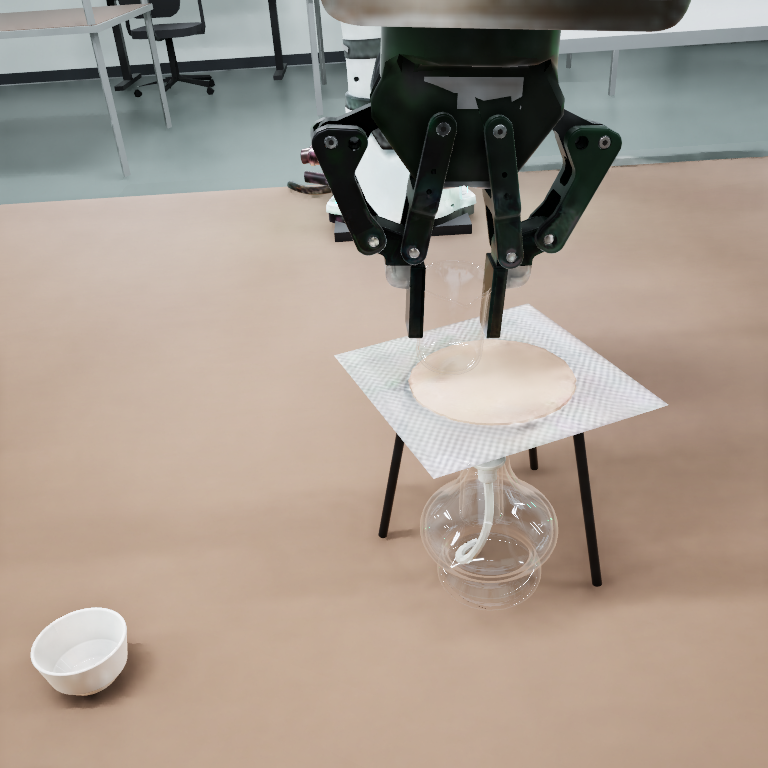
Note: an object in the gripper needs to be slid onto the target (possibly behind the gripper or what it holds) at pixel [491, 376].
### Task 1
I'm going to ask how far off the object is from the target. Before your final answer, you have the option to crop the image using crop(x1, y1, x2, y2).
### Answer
crop(190, 110, 650, 570)
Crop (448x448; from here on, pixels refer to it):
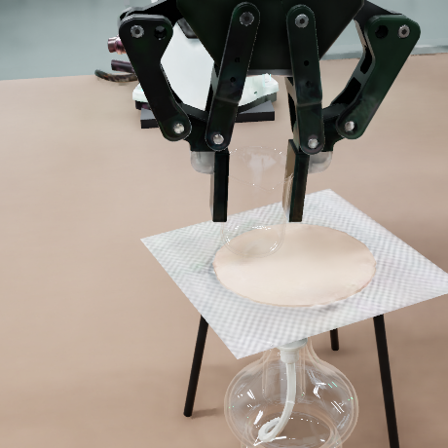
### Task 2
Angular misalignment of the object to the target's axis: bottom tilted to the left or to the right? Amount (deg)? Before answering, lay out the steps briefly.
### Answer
Bottom at (251,243)
30 mm back along its center line: (255,196)
If it were straight, that would be at (250,193)
The difference has a component of 5.2 px to the right
At about 1.93 px/mm, that's 5.2 / 1.93 = 2.7 mm
Its upper end leans asin(2.7 / 30) = 5° that way, so its bottom points to the left
=> 5° left
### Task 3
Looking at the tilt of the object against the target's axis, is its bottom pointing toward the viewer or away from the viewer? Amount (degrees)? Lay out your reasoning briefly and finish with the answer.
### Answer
If it were straight, the object would be seen about 61° from end-on
It's seen about 54° from end-on
Its upper end leans 61 - 54 = 7° toward the viewer, so its bottom points away from the viewer
=> 7° away
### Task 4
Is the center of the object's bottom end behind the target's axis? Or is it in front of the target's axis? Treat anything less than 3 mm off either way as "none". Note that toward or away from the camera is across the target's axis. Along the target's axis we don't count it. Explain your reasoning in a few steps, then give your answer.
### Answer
Bottom at (251,243), target at (293,259)
Gap along the axis ≈ 4.2 mm
Pushed straight on, it lands at (251,250)
Its miss has a component of 9.1 px away from the viewer
Scale that way ≈ 0.93 px/mm
Offset = 9.1 / 0.93 = 9.8 mm
=> behind
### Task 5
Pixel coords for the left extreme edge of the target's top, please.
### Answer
(213,259)
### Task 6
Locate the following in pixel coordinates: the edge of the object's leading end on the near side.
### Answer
(250,260)
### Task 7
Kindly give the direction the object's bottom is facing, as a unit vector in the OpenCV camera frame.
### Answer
[-0.02, 0.79, 0.62]
